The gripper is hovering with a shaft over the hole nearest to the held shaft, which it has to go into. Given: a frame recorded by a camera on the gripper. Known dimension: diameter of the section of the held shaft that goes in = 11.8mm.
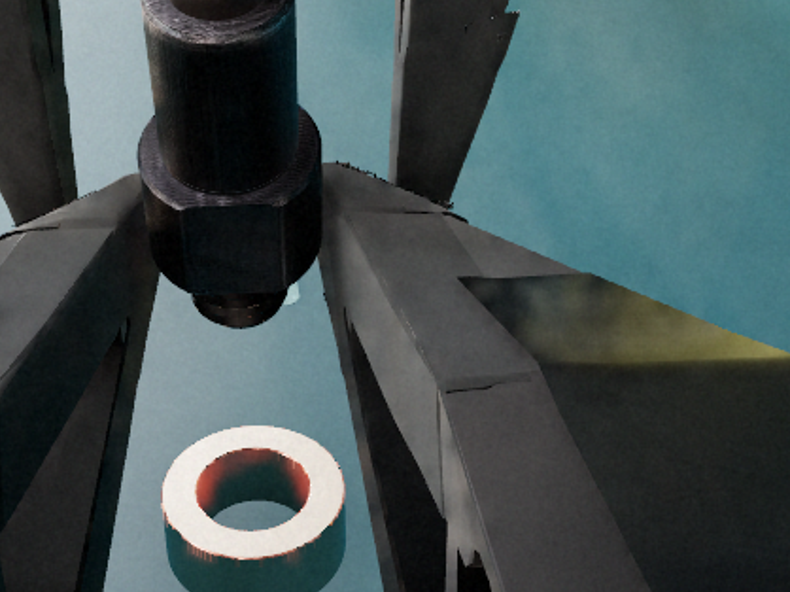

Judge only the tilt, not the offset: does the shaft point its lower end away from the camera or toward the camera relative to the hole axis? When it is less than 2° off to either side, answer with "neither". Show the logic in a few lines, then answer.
If it were straight, the shaft would be seen about 53° from end-on
It's seen about 37° from end-on
Its top leans 53 - 37 = 16° toward the camera, so its lower end points away from the camera
Answer: Away

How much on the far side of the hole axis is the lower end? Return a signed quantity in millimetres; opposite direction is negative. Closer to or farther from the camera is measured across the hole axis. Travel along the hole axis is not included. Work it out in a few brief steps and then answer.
Lower end at [238, 294], hole at [252, 488]
Gap along the axis ≈ 34.3 mm
Pushed straight in, it lands at [251, 500]
Its miss has a component of 12.8 px toward the camera
Scale that way ≈ 5.4 px/mm
Offset = 12.8 / 5.4 = 2.4 mm
Answer: -2.4

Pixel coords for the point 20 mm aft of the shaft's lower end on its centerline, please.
[230, 185]

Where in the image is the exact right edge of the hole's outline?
[309, 484]
